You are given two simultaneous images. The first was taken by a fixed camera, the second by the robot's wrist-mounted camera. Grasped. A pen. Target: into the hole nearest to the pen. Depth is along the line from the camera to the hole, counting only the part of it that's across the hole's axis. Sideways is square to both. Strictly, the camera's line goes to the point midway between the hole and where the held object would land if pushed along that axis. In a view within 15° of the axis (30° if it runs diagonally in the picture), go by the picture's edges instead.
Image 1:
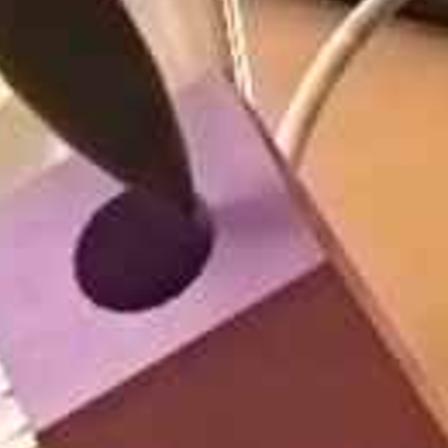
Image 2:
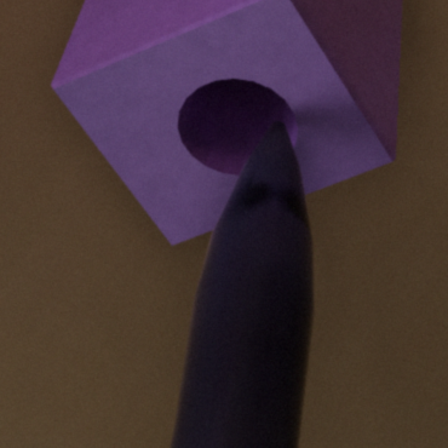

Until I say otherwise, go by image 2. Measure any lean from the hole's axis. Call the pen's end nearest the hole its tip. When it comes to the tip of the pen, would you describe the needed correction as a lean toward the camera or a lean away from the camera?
Away
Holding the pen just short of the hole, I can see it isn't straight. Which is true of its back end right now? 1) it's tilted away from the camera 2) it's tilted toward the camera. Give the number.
1
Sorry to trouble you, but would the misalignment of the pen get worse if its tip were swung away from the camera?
No
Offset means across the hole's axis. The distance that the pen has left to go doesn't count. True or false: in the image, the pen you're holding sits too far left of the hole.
False
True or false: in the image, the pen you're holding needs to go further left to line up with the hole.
True
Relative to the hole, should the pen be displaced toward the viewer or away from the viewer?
Away from the viewer
